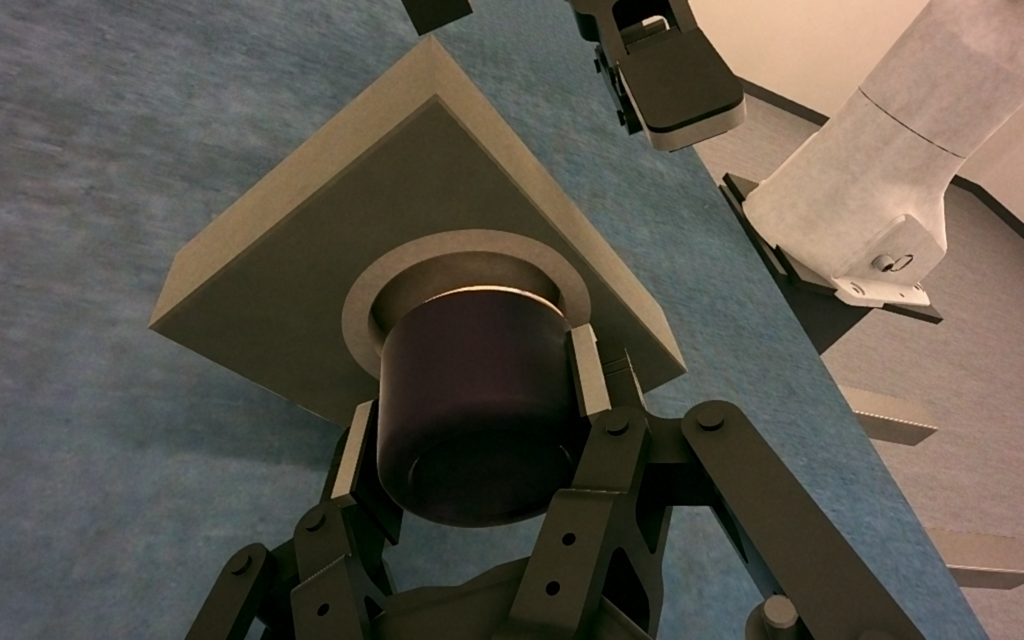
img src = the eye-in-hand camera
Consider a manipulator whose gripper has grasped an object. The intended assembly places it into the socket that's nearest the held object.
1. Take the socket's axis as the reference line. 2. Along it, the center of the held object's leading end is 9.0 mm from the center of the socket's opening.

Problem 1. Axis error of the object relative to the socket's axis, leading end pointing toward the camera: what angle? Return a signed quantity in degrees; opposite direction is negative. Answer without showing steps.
-4
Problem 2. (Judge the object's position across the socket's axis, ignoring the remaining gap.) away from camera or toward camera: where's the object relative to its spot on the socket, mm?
away from camera, 4.2 mm
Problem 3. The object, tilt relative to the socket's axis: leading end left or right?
right
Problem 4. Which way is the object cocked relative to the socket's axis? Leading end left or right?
right
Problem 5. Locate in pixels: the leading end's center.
(482, 356)
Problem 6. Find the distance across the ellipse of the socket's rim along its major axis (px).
200 px
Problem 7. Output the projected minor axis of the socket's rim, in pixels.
135 px
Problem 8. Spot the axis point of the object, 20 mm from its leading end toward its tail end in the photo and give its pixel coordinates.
(486, 408)
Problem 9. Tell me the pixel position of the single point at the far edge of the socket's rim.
(476, 387)
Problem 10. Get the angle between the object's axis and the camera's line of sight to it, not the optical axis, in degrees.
46 degrees
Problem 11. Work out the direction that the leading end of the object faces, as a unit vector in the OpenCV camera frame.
[-0.10, -0.68, 0.73]
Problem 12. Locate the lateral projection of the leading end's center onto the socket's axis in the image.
(471, 348)
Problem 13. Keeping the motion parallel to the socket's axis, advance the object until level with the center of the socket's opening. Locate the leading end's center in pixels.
(479, 334)
